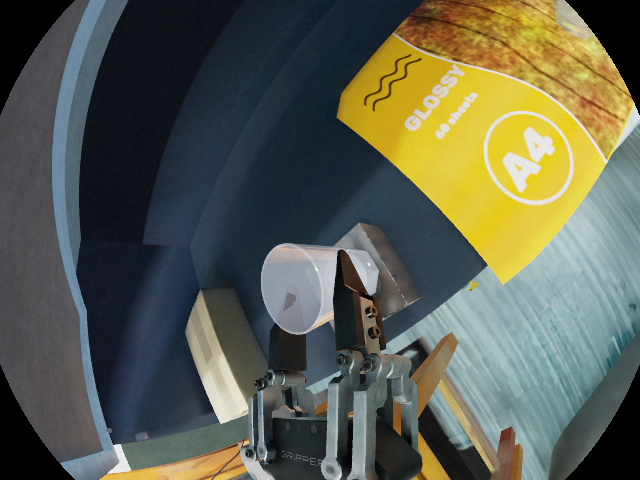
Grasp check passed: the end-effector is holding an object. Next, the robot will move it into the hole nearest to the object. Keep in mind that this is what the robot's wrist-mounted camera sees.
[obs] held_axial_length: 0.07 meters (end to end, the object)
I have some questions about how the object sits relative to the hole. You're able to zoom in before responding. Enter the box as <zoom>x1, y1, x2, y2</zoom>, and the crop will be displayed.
<zoom>260, 180, 430, 350</zoom>
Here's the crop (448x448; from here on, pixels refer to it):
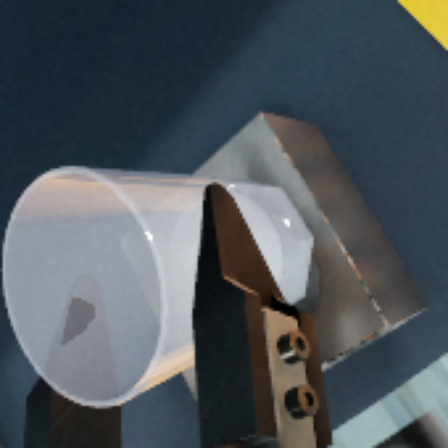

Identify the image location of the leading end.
[252, 249]

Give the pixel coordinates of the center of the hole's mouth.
[251, 284]

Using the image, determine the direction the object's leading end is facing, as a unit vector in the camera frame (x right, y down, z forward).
[0.65, -0.01, 0.76]

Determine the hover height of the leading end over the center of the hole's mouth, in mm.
4 mm

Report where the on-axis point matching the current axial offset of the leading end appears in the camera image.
[244, 285]

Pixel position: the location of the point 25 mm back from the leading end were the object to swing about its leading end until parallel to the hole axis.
[200, 255]

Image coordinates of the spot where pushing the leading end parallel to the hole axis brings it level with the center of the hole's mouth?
[259, 249]

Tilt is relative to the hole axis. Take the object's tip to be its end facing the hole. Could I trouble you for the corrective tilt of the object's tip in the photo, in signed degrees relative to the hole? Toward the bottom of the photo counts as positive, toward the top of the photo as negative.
+4.2°

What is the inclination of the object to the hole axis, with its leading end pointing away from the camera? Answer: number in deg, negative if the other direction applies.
0.3

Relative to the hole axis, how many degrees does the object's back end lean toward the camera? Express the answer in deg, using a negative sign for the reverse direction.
0.3

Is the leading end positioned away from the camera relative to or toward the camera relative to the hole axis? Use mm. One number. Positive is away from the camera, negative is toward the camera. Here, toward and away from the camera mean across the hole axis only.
-4

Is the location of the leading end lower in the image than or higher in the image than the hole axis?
higher

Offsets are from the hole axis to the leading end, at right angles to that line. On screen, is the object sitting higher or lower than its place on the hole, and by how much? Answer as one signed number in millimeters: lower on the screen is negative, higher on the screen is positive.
+10 mm
